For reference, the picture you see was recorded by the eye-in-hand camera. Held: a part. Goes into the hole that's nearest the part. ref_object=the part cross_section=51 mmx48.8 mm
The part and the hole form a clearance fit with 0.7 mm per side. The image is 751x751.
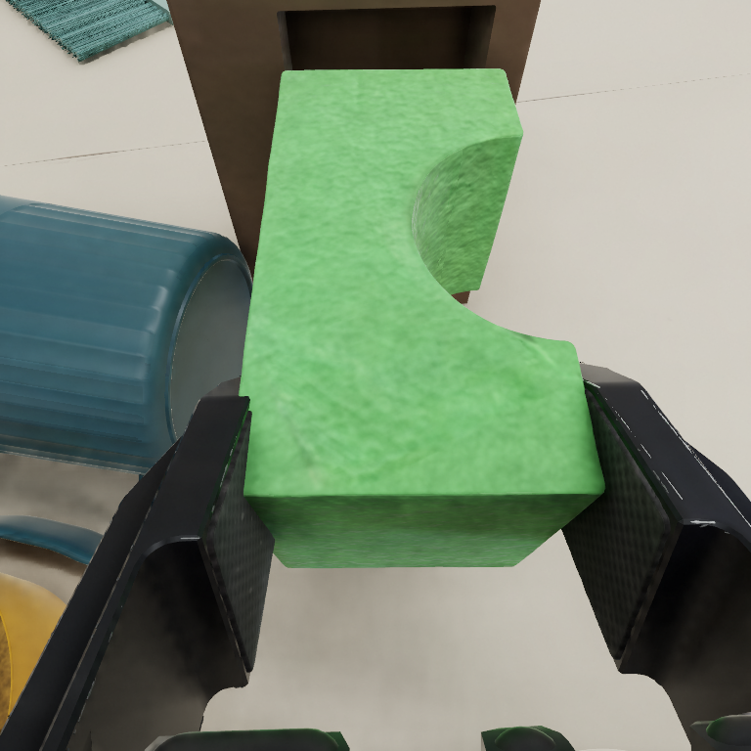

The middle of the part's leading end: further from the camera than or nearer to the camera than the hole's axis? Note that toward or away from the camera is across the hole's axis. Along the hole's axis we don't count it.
Further
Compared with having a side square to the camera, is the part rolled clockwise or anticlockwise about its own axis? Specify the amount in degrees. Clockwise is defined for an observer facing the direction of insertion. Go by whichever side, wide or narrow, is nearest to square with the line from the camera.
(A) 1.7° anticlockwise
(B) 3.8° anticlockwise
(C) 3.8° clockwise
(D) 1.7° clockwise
C
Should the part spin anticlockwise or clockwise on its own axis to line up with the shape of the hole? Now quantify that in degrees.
0.2° clockwise
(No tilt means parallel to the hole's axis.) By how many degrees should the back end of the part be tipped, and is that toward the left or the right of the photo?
3.2°, toward the right.
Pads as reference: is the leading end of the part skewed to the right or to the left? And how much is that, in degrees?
0.7° right
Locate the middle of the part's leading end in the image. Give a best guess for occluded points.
[390, 161]
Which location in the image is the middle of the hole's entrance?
[385, 109]
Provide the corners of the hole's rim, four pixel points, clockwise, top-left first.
[276, 11], [496, 5], [464, 180], [300, 187]
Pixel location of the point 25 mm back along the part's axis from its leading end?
[393, 229]
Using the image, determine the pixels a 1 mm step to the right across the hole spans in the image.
3.6
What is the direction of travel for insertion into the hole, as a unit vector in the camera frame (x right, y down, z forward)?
[-0.07, -0.85, 0.52]
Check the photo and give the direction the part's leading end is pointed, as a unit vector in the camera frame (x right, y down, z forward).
[-0.01, -0.86, 0.52]
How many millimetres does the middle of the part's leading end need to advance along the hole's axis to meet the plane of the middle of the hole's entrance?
18.3 mm
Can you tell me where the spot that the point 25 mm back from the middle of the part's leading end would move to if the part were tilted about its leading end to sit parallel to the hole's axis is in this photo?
[399, 228]
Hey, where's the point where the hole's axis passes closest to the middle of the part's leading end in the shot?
[390, 150]
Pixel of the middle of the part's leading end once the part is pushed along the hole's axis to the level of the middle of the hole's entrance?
[385, 120]
